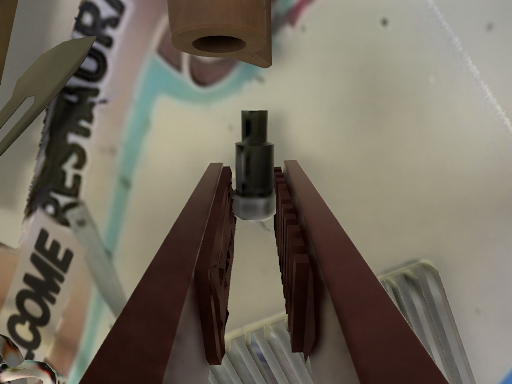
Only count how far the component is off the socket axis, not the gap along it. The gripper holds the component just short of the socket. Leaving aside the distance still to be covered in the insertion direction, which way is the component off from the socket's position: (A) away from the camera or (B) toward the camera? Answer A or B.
A
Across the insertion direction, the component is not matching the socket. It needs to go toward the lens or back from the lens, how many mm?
Toward the lens, 1.4 mm.
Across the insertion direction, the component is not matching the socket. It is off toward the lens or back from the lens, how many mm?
Back from the lens, 1.4 mm.
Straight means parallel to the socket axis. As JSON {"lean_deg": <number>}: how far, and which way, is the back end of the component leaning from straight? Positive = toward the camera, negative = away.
{"lean_deg": -6}
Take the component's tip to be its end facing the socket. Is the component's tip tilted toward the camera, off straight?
Yes.
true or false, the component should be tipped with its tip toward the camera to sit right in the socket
false
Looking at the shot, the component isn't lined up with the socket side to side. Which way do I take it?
Left
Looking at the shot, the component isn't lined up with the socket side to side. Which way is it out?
Right
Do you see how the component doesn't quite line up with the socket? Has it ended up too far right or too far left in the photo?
It's ended up too far right.
